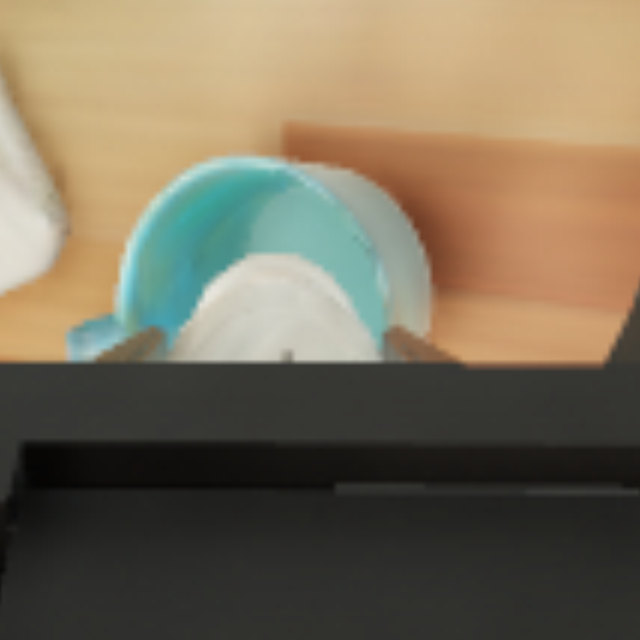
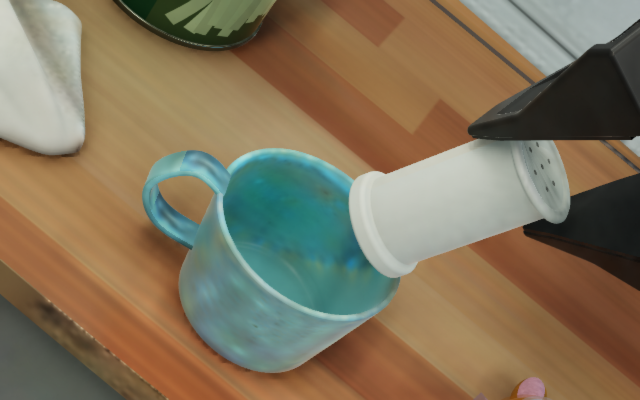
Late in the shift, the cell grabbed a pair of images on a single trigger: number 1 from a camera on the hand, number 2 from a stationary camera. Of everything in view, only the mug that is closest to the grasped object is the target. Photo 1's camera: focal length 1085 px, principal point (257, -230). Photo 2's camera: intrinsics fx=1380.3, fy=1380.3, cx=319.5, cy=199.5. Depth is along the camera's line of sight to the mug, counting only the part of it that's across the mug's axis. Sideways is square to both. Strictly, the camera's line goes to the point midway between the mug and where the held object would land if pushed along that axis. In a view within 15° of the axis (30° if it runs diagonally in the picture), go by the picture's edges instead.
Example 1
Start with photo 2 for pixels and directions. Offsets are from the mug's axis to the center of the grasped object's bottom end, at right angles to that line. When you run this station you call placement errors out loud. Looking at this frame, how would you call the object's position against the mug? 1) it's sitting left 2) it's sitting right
2
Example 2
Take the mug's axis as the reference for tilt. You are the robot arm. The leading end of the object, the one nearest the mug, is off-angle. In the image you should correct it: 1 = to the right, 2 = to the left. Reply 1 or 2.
1
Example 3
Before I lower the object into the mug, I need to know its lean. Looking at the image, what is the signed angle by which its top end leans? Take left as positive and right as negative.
-25°
